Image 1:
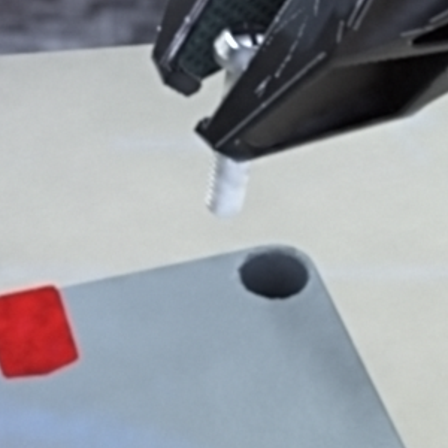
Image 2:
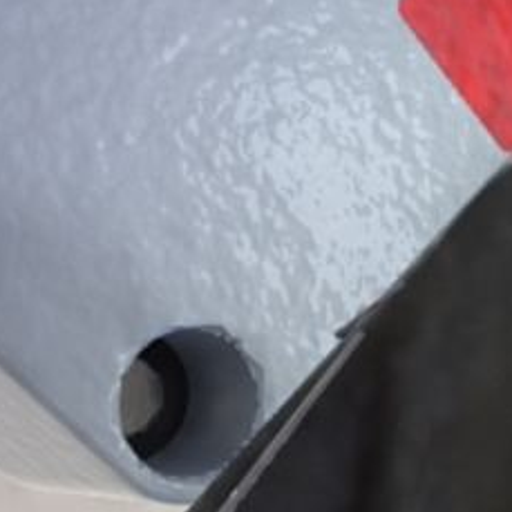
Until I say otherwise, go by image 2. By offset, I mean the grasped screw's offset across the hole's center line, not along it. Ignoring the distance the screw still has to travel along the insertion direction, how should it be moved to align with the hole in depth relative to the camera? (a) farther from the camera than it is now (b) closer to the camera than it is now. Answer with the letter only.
b
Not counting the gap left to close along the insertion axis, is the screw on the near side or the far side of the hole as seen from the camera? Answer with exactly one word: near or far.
far
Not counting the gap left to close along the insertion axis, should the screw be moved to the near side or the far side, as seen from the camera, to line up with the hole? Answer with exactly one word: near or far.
near
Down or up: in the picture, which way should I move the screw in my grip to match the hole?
down
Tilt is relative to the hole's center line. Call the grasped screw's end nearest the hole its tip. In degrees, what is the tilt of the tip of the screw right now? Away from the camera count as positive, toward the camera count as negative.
+6°
